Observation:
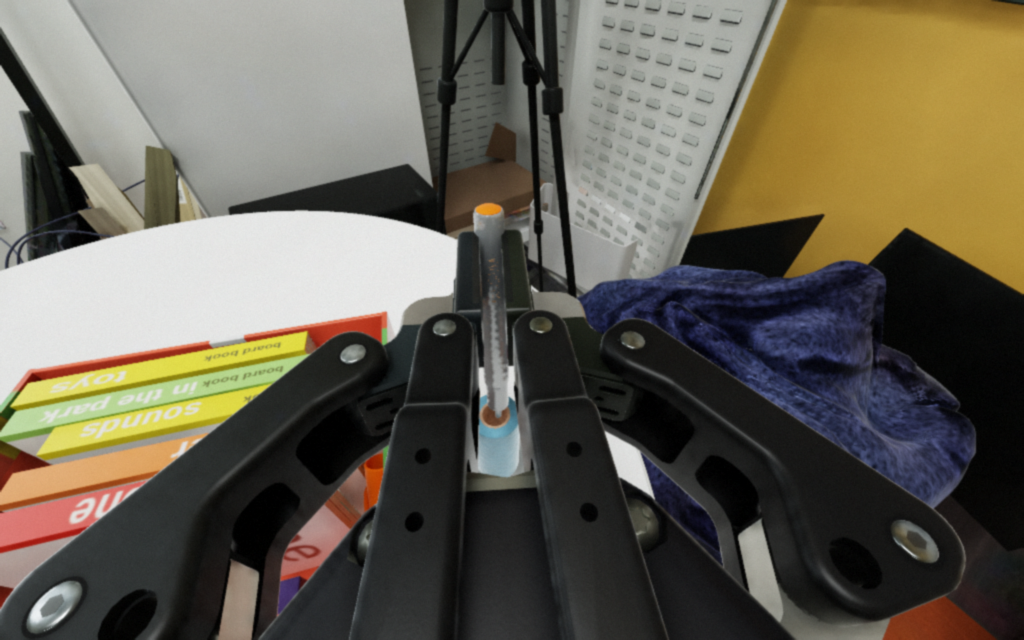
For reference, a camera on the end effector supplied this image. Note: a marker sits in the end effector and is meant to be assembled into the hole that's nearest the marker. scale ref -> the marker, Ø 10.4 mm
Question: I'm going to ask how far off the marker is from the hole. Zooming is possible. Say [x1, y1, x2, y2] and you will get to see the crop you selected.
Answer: [450, 370, 560, 480]
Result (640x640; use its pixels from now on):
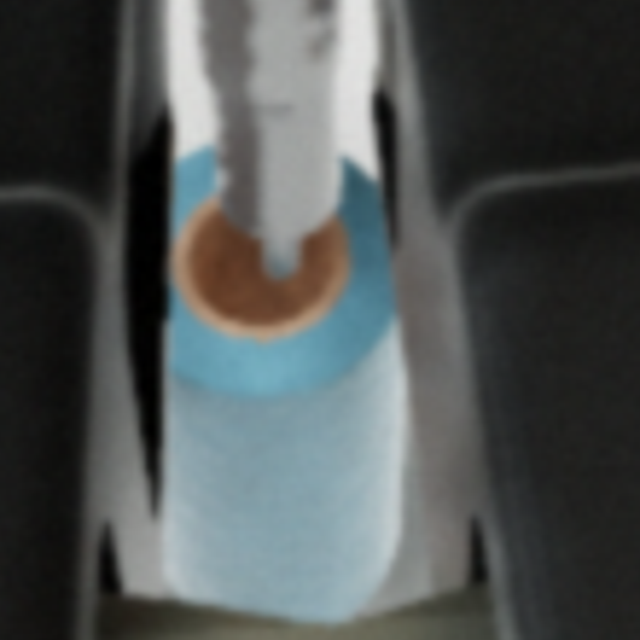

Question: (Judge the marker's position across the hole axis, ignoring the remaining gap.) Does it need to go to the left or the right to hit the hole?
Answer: left

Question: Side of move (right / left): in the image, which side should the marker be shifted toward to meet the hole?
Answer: Left

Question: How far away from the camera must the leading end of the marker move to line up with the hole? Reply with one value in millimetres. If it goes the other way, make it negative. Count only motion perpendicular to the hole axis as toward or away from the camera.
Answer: 4.6

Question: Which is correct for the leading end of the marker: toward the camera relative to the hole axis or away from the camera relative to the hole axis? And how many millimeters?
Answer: Toward, 4.6 mm

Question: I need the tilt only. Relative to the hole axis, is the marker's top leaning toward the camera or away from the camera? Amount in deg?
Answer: Away, 5.6°

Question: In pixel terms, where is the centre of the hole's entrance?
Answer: (262, 258)

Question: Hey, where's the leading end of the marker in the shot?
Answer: (281, 272)

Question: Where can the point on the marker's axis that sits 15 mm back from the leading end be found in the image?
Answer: (276, 152)

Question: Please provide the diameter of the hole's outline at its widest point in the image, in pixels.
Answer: 149 px

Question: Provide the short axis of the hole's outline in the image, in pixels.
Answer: 132 px

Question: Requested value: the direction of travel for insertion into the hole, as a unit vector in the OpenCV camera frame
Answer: [0.00, 0.69, 0.72]

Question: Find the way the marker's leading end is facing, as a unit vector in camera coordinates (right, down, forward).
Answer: [0.00, 0.76, 0.65]

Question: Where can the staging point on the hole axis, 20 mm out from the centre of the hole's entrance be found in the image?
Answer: (254, 122)

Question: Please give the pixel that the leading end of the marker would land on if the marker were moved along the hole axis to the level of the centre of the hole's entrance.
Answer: (283, 308)

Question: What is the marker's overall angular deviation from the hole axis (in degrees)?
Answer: 5.6°
